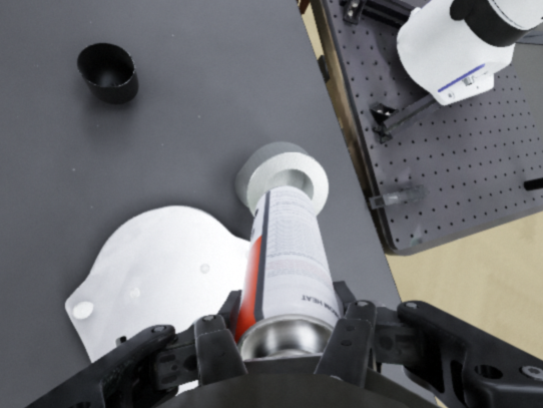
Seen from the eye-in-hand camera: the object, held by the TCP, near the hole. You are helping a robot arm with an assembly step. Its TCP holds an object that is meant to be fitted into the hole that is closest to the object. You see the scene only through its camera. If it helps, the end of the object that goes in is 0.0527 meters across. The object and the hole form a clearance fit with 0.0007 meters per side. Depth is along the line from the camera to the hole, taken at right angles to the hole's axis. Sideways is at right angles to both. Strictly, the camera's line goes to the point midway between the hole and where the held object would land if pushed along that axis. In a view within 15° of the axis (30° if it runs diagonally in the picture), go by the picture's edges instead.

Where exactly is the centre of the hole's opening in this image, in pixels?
(289, 193)
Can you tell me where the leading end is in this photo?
(284, 211)
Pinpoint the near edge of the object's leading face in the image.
(272, 187)
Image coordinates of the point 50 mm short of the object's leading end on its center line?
(285, 243)
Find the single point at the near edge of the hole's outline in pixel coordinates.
(277, 172)
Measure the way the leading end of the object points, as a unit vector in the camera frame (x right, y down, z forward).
[-0.03, -0.37, 0.93]
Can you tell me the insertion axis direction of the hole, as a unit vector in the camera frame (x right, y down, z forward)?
[-0.24, -0.35, 0.91]
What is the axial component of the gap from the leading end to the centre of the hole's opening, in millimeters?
37.4 mm
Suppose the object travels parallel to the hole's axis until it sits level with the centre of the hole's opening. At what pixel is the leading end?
(276, 194)
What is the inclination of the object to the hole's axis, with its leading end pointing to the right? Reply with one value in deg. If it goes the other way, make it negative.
11
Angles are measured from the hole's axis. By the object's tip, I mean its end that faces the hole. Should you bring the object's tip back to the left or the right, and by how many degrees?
The left, 11°
